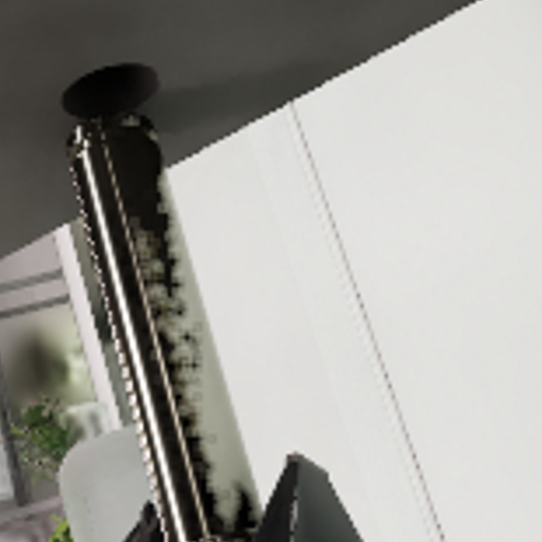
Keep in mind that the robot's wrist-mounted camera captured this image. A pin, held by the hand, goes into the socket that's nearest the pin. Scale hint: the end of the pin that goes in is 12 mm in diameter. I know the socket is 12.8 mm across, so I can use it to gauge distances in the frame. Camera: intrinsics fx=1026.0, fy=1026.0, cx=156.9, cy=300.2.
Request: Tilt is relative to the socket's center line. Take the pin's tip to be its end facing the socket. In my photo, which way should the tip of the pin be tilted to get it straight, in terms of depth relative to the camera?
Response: Toward the camera

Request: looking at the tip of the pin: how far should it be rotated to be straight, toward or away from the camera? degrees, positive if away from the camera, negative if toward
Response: -1.8°

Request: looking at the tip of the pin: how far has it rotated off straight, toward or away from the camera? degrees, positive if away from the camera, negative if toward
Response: +1.8°

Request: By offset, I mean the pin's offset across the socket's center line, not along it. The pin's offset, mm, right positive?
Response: -1.8 mm

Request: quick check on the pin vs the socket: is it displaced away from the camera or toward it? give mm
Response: away from the camera, 8.1 mm
